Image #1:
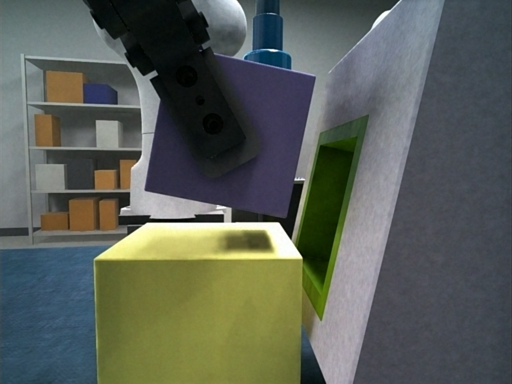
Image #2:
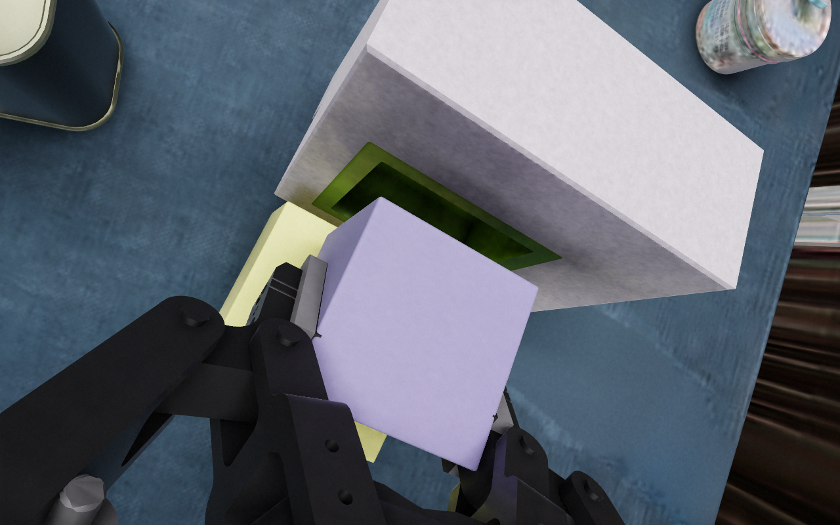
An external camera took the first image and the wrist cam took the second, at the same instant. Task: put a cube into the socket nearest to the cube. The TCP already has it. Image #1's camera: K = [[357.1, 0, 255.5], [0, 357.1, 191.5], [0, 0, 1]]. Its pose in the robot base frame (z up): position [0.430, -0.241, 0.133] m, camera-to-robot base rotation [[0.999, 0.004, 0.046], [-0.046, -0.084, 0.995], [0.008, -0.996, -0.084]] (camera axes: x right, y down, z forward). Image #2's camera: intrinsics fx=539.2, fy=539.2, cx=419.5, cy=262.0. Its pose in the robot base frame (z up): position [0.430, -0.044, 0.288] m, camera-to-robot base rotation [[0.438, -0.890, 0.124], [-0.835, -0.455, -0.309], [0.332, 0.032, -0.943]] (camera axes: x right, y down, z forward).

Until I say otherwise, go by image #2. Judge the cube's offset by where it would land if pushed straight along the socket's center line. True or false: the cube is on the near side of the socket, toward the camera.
True

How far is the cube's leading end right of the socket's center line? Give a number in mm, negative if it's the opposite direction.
3.9

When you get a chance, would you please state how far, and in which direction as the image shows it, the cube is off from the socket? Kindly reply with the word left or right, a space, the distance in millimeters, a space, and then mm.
right 3.9 mm

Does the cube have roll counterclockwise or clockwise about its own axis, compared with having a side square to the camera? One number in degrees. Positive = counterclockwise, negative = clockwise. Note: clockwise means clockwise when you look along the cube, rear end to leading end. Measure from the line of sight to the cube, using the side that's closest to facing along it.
-19
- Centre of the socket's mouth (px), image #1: (320, 207)
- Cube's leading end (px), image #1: (291, 150)
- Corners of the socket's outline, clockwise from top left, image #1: (320, 145), (358, 136), (321, 296), (295, 255)
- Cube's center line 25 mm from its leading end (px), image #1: (231, 138)
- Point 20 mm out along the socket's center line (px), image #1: (273, 197)
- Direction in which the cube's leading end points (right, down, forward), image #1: [0.98, 0.19, 0.06]
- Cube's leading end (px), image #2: (424, 257)
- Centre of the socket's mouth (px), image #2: (423, 228)
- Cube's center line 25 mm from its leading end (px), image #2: (391, 335)
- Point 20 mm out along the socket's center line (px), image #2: (401, 280)
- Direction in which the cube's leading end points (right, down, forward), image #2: [0.37, -0.88, 0.30]
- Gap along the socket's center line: 16.6 mm
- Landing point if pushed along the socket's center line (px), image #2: (443, 210)
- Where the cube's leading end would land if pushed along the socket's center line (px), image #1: (330, 159)
